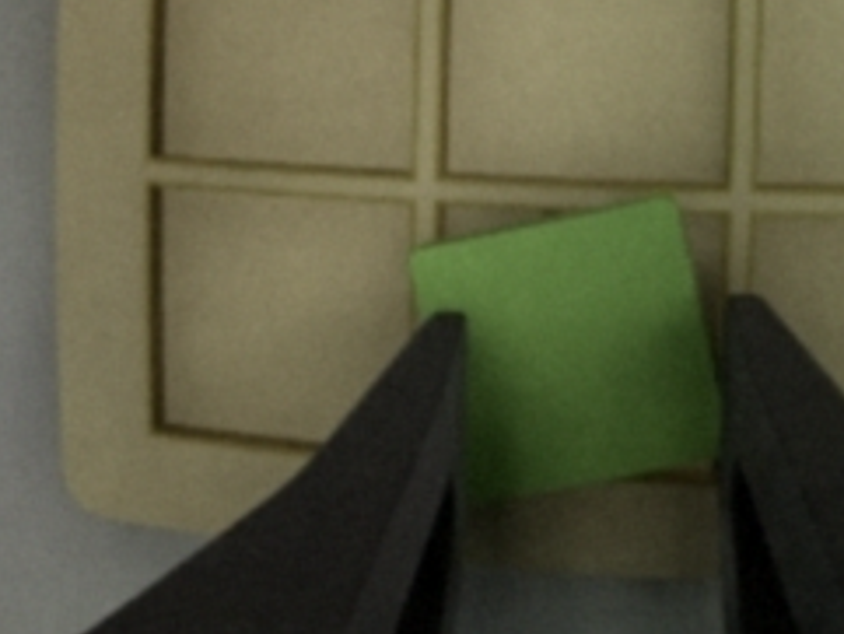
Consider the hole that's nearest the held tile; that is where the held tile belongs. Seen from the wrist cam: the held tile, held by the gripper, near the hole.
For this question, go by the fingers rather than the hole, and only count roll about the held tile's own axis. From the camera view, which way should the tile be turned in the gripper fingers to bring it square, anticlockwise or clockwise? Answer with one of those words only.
clockwise

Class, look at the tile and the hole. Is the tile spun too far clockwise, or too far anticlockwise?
anticlockwise

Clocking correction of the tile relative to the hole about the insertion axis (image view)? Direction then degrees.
CW 15 deg

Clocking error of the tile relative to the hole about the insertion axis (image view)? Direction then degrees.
CCW 15 deg
